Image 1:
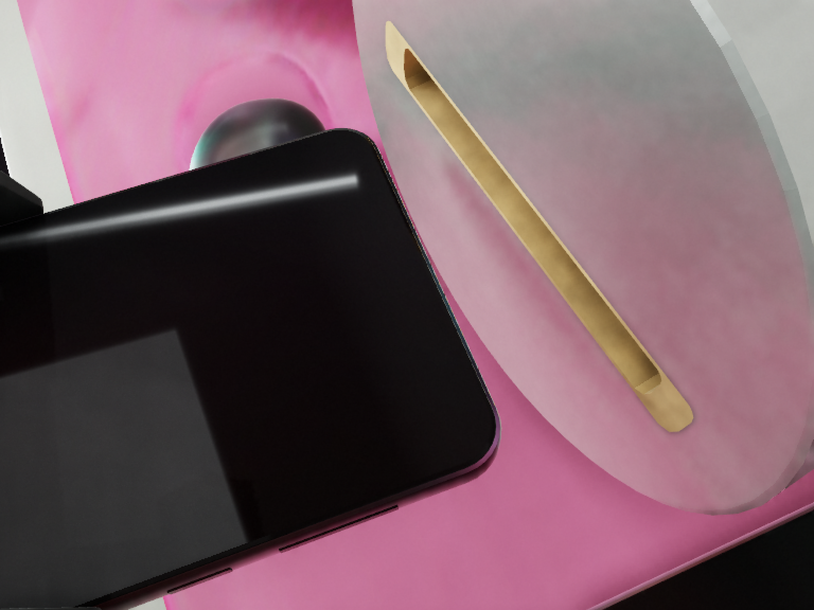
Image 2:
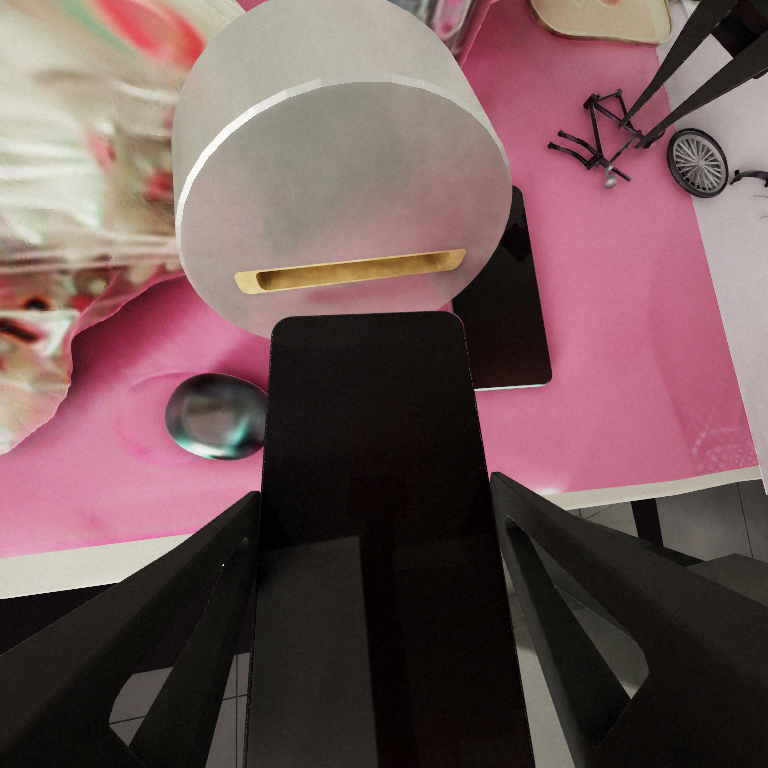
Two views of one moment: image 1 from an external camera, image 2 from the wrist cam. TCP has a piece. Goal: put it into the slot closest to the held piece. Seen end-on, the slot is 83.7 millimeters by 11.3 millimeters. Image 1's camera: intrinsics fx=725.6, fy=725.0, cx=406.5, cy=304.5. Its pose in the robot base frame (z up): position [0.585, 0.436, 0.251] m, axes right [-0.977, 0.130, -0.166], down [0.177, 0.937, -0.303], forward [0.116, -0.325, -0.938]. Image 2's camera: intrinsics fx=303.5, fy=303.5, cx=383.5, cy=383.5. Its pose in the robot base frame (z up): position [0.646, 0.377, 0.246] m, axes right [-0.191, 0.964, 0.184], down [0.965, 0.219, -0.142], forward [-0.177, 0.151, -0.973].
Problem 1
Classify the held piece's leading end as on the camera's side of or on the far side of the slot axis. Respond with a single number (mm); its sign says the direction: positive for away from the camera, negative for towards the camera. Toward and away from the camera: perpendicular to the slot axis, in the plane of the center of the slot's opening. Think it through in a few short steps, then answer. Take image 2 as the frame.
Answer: Image 2: leading end at (368, 316), slot at (359, 270)
Image 1: leading end at (432, 272), slot at (516, 209)
Let g be the gap along the axis, d the offset away from image 2's camera, and s the offset to the right in image 2
s ≈ -1.2 mm
In image 2 it looks 18.9 mm out along the axis: 0.78 g + 0.63 d = 18.9
In image 1 it looks 3.3 mm across the axis (down is positive): 0.61 d + 0.8 s = 3.3
Solving: g = 18.6 mm, d = 7.0 mm
=> 7.0

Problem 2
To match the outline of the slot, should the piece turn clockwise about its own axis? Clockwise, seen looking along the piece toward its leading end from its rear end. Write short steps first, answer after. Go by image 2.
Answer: Across its leading end, its midline runs from (284, 319) to (451, 313)
Matched to the slot, that would run from (282, 314) to (448, 318)
So it's rolled about 7° counterclockwise
=> yes

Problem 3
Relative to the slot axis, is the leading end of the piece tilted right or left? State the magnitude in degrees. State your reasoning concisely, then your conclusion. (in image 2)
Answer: Leading end at (368, 316)
50 mm back along its center line: (374, 430)
If it were straight, that would be at (399, 426)
The difference has a component of 25.4 px left
At about 2.61 px/mm, that's 25.4 / 2.61 = 9.7 mm
Its rear end leans asin(9.7 / 50) = 11° that way, so its leading end points right
=> right, 11°

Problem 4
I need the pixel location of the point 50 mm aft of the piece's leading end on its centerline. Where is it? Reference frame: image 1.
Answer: (179, 354)

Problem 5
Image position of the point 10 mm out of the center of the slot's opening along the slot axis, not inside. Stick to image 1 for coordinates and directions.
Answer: (472, 232)

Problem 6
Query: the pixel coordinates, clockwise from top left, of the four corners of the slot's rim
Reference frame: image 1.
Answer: (404, 43), (665, 379), (643, 400), (403, 81)

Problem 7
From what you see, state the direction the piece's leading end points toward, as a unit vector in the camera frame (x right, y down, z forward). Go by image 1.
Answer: [0.94, -0.31, 0.13]

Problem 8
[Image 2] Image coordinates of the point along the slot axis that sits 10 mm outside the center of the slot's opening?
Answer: (364, 289)

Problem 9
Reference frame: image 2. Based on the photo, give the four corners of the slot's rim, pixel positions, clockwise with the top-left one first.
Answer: (254, 272), (451, 251), (443, 269), (261, 291)

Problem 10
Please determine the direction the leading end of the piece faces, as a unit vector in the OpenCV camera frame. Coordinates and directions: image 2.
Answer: [-0.06, -0.95, 0.32]

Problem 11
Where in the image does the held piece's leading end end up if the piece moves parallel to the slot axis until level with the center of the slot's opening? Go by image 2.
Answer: (359, 281)

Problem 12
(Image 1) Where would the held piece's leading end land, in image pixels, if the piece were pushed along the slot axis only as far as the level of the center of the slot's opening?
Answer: (511, 230)

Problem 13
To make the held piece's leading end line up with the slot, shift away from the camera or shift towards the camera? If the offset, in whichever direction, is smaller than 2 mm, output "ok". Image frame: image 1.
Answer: towards

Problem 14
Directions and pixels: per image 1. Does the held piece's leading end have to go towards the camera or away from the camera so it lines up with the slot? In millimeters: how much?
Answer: towards, 6.3 mm
